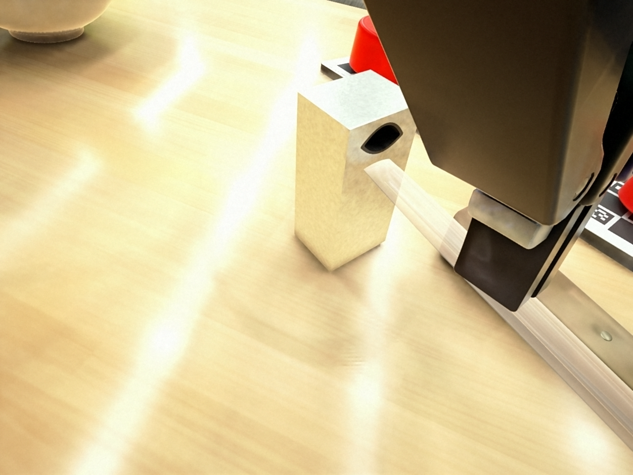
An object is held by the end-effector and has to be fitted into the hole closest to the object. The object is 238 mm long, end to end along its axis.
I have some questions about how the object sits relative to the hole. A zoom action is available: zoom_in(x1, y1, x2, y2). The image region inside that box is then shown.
zoom_in(290, 50, 520, 280)
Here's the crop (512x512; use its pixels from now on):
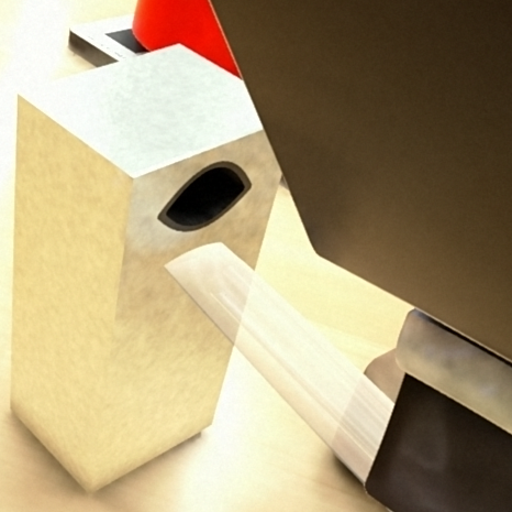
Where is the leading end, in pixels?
(193, 253)
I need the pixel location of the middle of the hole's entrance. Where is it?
(207, 196)
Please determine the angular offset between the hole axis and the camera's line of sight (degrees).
57
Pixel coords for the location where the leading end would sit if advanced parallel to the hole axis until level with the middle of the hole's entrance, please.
(180, 243)
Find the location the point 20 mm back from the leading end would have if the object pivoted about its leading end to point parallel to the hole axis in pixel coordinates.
(281, 321)
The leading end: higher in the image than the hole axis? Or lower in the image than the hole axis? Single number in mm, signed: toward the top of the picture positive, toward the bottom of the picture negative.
-9
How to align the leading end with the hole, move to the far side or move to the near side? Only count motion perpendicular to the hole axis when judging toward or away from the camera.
Near side
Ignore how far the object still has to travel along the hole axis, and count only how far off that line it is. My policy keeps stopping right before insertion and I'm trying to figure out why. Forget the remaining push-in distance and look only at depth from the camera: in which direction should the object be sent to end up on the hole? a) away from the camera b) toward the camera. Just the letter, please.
b
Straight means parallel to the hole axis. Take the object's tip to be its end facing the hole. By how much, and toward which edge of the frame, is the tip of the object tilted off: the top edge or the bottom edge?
7° toward the top edge
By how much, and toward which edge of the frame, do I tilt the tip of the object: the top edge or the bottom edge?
7° toward the bottom edge
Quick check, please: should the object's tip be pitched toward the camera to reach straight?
No
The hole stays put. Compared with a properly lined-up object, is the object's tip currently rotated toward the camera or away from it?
The tip is rotated 7° toward the camera.
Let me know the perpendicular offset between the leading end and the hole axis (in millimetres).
9
